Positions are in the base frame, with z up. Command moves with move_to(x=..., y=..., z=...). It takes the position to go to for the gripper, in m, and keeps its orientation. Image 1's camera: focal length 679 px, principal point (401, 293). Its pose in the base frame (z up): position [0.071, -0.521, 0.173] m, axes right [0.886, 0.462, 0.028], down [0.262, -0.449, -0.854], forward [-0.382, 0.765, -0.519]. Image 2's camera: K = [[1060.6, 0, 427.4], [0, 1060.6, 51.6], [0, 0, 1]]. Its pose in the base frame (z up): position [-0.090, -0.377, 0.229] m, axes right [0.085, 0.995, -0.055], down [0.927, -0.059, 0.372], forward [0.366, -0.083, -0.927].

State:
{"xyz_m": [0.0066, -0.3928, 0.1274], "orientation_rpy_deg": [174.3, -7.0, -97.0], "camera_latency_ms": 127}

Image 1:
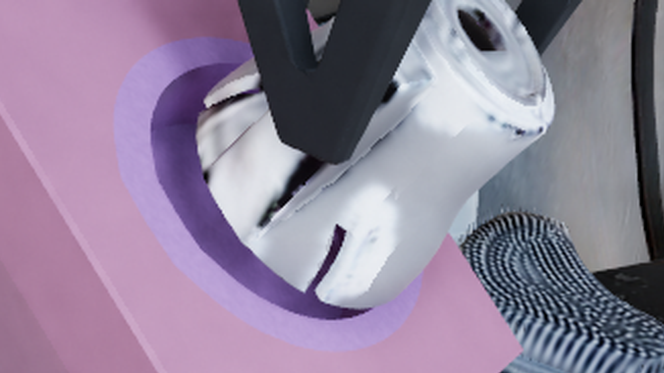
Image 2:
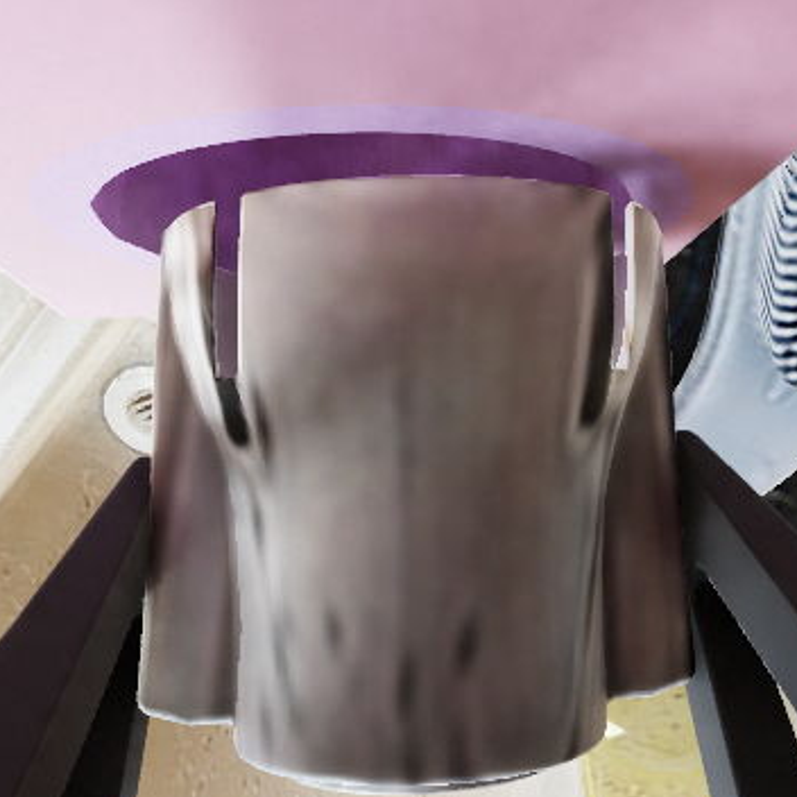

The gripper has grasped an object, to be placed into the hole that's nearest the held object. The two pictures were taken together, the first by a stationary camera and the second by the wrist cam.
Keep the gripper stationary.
move_to(x=0.0066, y=-0.3928, z=0.1274)
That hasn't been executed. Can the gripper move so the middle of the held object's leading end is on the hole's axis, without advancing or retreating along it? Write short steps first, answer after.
Now at [0.0066, -0.3928, 0.1274]
Move by [-0.0026, -0.0055, 0.0025]
x: 0.0066 - 0.0026 = 0.0040
y: -0.3928 - 0.0055 = -0.3983
z: 0.1274 + 0.0025 = 0.1299
=> move_to(x=0.0040, y=-0.3983, z=0.1299)
